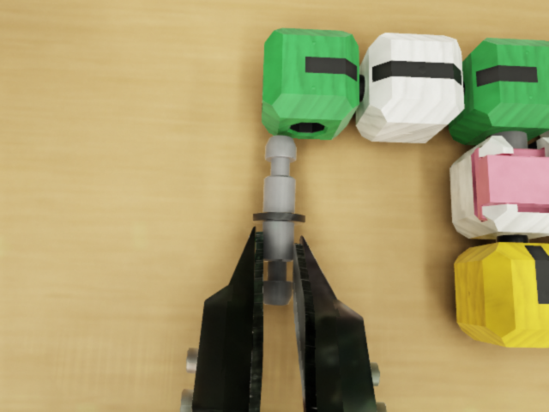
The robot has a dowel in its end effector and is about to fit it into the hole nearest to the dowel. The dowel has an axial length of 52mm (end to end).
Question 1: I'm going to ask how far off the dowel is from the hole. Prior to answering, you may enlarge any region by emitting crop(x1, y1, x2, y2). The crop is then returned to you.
crop(210, 110, 360, 260)
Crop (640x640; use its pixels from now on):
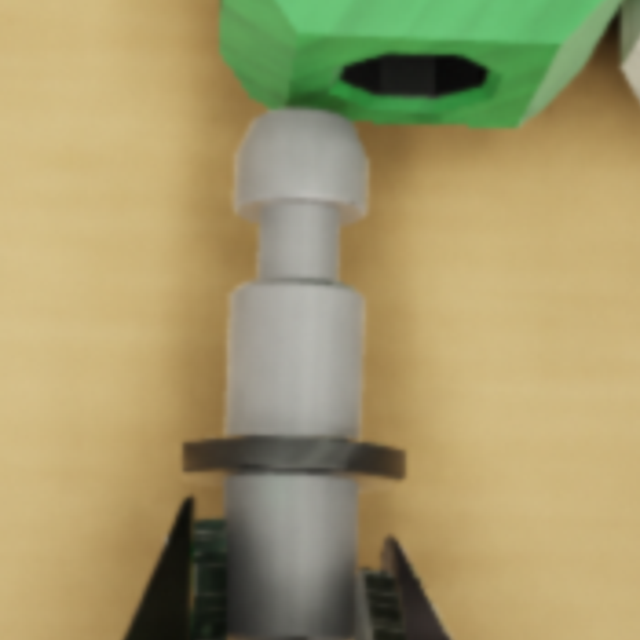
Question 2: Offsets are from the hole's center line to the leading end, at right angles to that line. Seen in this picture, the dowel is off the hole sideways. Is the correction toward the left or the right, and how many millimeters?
Toward the right, 8.3 mm
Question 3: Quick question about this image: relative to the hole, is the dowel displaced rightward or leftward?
It's displaced leftward.
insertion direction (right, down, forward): [0.03, -0.99, 0.15]
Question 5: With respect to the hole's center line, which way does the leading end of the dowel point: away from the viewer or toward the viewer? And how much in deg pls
0 degrees
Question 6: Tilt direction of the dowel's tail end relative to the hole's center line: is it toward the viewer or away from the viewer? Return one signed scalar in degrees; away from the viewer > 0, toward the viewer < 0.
0
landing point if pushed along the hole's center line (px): (303, 88)
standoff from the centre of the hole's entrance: 2.6 mm
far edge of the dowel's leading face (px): (303, 138)
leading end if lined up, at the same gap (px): (414, 115)
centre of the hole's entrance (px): (414, 81)
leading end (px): (302, 121)
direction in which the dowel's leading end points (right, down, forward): [0.03, -0.99, 0.15]
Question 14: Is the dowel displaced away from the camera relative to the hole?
Yes
